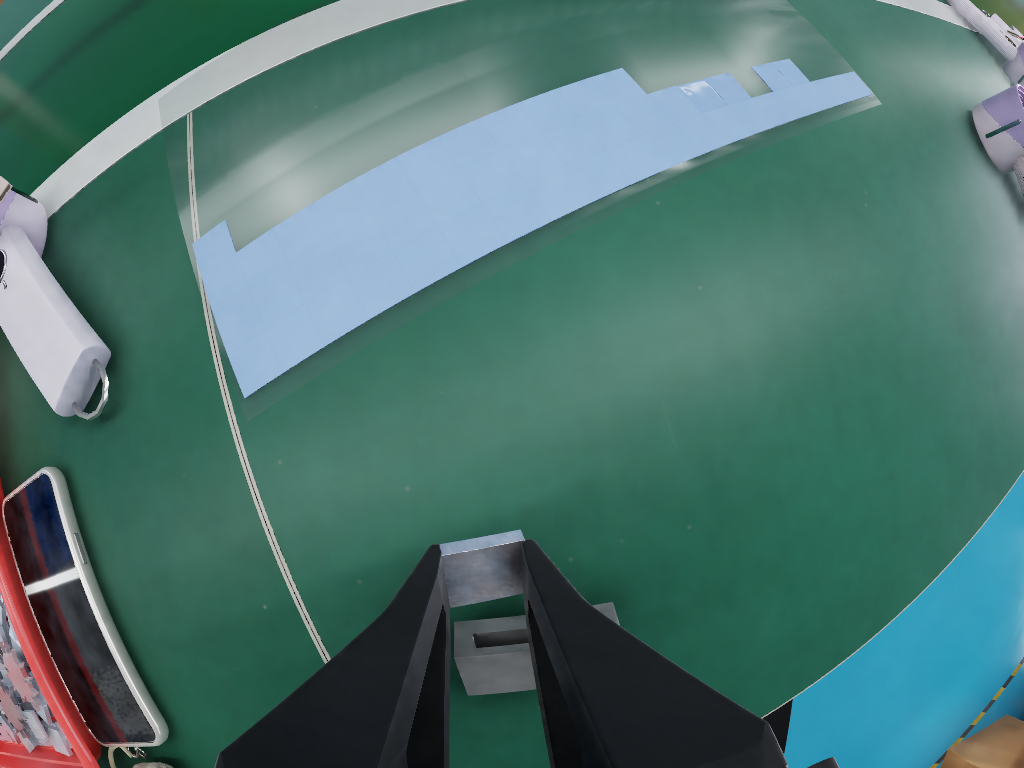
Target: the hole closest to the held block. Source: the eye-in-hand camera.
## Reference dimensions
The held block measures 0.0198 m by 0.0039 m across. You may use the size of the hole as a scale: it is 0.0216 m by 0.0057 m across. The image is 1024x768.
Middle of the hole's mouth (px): x=506, y=637
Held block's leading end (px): x=486, y=595
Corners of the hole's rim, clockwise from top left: x=472, y=633, x=539, y=626, x=541, y=641, x=472, y=648
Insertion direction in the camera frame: [0.08, 0.89, 0.44]
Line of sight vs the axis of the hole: 32.2°
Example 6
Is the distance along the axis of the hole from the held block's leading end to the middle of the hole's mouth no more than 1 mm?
No
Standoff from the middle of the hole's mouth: 32 mm
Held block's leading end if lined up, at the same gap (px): x=496, y=577
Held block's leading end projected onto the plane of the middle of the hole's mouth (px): x=498, y=654
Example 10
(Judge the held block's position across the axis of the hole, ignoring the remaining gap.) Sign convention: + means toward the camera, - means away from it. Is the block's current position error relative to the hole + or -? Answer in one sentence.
The error is +.
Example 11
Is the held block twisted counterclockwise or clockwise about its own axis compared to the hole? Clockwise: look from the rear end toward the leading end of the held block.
Counterclockwise
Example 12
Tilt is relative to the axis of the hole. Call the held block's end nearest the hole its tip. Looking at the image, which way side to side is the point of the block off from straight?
Left
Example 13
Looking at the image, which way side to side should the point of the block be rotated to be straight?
Right
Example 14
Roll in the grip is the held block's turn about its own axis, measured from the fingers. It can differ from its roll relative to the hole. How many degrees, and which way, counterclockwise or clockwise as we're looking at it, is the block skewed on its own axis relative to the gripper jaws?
10.5 degrees counterclockwise
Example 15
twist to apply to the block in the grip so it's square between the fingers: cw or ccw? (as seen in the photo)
cw
